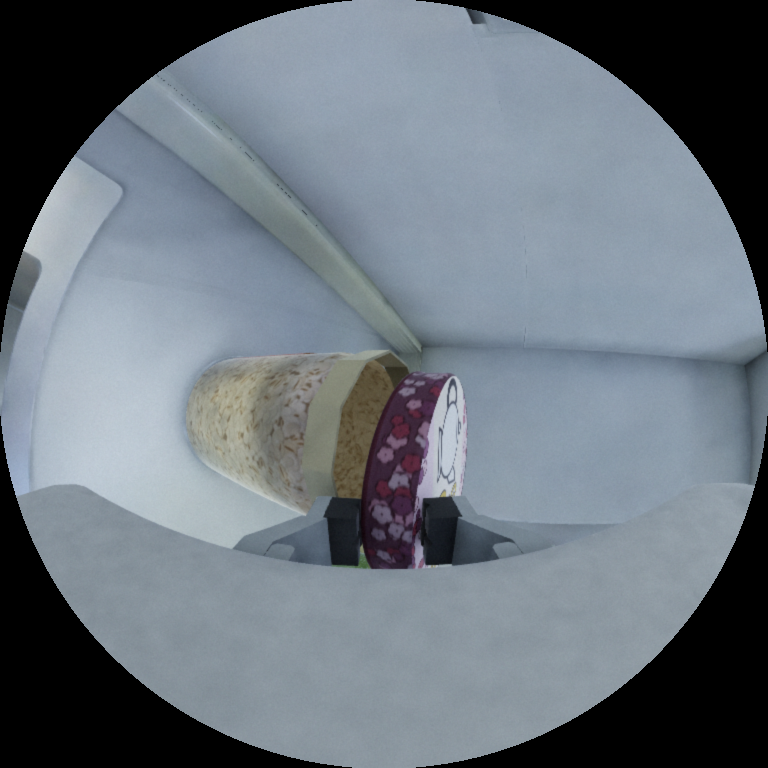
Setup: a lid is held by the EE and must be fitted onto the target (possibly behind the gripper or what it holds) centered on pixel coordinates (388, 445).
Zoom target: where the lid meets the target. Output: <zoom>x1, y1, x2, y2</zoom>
<zoom>230, 270, 600, 640</zoom>
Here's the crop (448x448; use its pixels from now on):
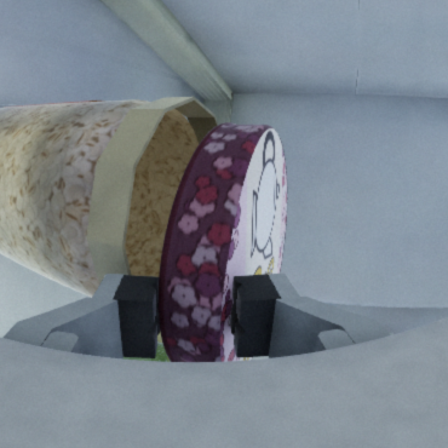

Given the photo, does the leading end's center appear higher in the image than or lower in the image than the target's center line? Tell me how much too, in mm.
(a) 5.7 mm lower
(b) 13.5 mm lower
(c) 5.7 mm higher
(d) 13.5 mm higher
b

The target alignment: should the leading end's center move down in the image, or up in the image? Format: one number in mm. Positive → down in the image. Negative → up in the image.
-13.5

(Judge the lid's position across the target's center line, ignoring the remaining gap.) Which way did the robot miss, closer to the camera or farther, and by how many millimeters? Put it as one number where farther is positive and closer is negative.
+4.7 mm

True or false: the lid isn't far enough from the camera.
False

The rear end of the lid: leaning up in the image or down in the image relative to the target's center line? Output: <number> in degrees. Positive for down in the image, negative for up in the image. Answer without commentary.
0

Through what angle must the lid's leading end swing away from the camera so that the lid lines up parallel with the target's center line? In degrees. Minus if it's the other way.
-1

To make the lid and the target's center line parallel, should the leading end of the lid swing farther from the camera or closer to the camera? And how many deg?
1° closer

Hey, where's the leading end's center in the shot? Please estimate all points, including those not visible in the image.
x=222, y=249

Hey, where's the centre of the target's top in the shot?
x=192, y=212

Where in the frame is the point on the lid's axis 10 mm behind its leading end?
x=245, y=253

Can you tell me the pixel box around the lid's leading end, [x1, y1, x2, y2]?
[154, 122, 255, 370]

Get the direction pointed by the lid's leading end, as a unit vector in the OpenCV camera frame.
[-0.89, -0.02, 0.45]

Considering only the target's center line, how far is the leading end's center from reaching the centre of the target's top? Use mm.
14.1 mm

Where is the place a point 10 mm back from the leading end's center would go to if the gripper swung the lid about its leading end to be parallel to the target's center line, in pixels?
x=245, y=253

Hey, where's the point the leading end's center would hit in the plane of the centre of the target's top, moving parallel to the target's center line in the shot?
x=191, y=244

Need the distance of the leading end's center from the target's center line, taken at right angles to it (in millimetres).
14.3
